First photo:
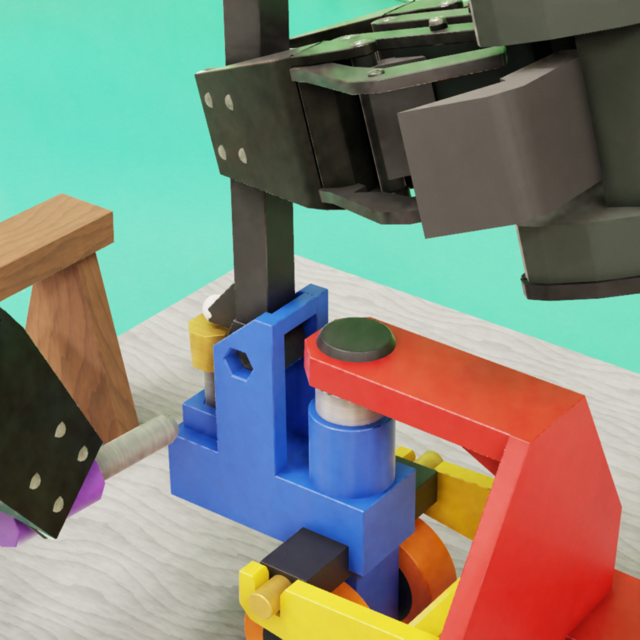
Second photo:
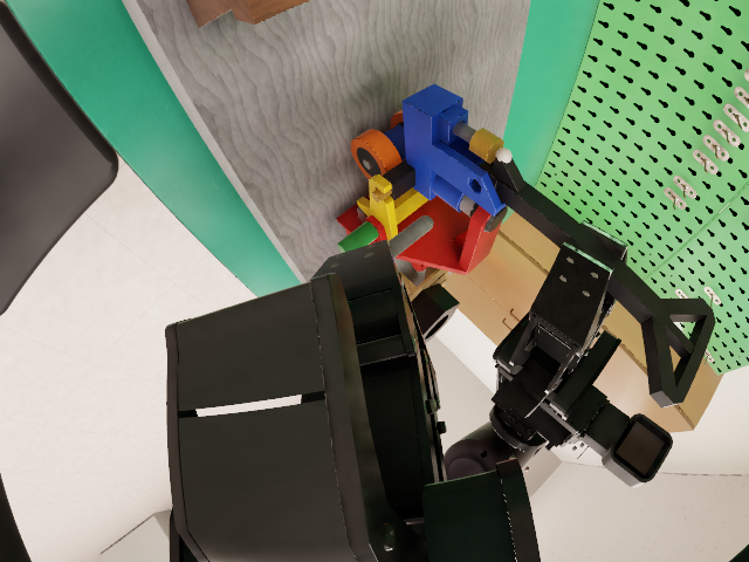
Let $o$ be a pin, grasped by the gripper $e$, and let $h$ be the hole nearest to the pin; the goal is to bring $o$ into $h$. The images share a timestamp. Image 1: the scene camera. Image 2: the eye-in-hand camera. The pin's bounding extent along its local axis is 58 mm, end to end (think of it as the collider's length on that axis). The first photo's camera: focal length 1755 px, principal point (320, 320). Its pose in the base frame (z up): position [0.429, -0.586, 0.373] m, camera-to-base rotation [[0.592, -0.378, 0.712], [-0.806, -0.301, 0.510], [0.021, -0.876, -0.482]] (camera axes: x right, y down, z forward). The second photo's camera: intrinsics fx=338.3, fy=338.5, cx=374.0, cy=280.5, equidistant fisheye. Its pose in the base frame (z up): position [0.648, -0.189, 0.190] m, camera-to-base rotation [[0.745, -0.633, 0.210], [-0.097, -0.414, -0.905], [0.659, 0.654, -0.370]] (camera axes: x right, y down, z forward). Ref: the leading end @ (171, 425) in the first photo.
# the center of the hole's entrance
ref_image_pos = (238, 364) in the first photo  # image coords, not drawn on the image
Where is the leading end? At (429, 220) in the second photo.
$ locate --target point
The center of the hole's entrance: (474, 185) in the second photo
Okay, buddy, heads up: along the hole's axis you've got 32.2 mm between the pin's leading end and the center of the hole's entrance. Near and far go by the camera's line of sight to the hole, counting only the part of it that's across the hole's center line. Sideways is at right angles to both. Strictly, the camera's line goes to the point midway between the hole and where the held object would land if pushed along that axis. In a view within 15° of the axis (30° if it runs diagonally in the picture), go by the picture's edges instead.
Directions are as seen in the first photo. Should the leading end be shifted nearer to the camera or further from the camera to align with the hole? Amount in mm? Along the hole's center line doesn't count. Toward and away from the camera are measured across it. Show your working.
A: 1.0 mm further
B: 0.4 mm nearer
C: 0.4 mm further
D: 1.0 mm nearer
The first photo: leading end at (171, 425), hole at (238, 364)
The second photo: leading end at (429, 220), hole at (474, 185)
Let g be the gap along the axis, d the offset away from the first photo's camera, and s the offset downward in the first photo
s ≈ 3.4 mm
In the first photo it looks 23.5 mm out along the axis: 0.75 g + 0.66 d = 23.5
In the second photo it looks -0.3 mm across the axis (down is positive): -0.93 d - 0.36 s = -0.3
Solving: g = 32.2 mm, d = -1.0 mm
=> A
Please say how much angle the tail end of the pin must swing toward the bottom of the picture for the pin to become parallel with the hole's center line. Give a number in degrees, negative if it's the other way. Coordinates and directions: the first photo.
4
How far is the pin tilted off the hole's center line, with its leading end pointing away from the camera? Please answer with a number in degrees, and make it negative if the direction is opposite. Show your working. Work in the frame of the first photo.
Leading end at (171, 425)
50 mm back along its center line: (24, 506)
If it were straight, that would be at (36, 517)
The difference has a component of 4.2 px further from the camera
At about 2.31 px/mm, that's 4.2 / 2.31 = 1.8 mm
Its tail end leans asin(1.8 / 50) = 2° that way, so its leading end points nearer to the camera
=> -2
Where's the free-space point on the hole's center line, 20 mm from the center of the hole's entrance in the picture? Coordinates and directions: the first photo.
(191, 396)
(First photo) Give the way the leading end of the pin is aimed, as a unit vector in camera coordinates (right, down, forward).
[0.65, -0.35, 0.67]
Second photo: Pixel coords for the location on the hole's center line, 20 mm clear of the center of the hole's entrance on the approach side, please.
(449, 205)
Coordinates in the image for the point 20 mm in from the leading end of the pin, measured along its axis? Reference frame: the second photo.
(400, 242)
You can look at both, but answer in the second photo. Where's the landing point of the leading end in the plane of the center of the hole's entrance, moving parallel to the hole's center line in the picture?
(471, 187)
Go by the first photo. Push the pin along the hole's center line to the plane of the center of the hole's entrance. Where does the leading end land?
(247, 373)
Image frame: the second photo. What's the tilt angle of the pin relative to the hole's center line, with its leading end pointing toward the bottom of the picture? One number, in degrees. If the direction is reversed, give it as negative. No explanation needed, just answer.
0
